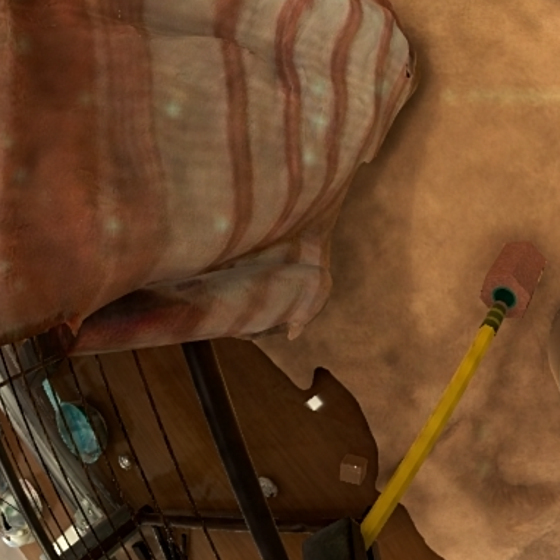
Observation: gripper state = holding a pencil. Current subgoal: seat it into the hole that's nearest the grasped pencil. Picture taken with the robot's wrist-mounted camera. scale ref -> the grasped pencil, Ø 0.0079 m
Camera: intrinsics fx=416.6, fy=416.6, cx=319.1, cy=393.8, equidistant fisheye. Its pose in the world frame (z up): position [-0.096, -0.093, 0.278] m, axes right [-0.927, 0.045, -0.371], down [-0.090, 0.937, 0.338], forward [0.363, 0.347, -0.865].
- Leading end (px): (501, 304)
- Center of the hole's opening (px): (504, 297)
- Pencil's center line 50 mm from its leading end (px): (457, 385)
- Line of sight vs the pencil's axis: 47°
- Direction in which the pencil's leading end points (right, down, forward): [0.57, -0.76, 0.32]
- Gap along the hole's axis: 9.8 mm
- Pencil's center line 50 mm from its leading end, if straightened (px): (461, 375)
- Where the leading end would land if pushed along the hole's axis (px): (507, 293)

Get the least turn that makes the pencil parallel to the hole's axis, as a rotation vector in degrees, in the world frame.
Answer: [8, -3, -1]

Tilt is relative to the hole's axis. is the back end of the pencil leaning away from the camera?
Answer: yes

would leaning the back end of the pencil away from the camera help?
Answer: no

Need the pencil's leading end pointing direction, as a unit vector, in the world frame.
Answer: [-0.34, -0.57, -0.74]

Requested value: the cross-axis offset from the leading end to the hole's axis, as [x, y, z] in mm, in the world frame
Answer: [1.4, 2.3, -1.8]

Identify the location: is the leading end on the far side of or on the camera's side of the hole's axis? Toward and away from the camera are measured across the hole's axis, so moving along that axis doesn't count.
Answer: Camera's side

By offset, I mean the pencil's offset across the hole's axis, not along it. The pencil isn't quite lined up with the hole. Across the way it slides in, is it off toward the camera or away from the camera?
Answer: toward
